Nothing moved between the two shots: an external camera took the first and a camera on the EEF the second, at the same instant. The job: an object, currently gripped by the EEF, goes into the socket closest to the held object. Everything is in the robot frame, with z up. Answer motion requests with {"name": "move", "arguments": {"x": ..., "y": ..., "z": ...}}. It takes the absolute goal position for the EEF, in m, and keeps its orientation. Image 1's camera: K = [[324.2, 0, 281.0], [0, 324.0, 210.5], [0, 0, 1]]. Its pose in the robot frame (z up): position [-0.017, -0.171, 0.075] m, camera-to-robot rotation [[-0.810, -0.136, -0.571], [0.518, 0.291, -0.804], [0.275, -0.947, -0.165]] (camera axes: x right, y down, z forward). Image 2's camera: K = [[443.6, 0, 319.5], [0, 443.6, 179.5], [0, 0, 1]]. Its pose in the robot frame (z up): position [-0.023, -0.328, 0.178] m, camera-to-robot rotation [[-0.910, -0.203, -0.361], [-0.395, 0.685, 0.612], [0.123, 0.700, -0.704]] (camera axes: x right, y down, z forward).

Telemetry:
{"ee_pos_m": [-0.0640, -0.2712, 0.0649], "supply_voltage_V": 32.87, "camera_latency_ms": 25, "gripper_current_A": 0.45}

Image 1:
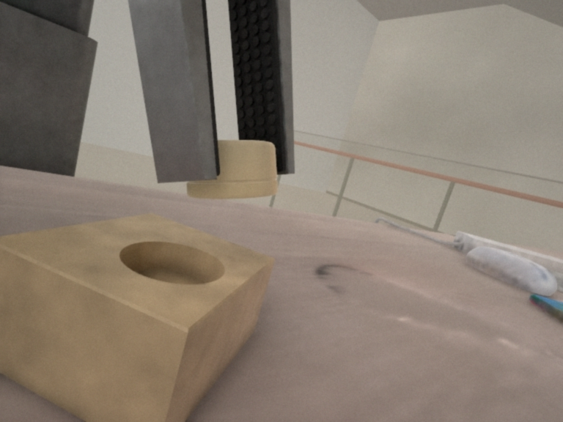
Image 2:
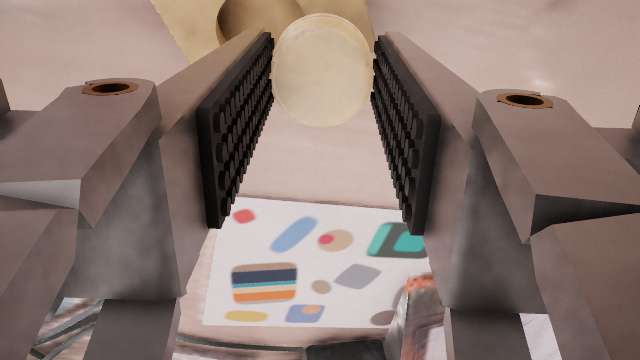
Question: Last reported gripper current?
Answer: 0.45 A

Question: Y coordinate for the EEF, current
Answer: -0.2712 m
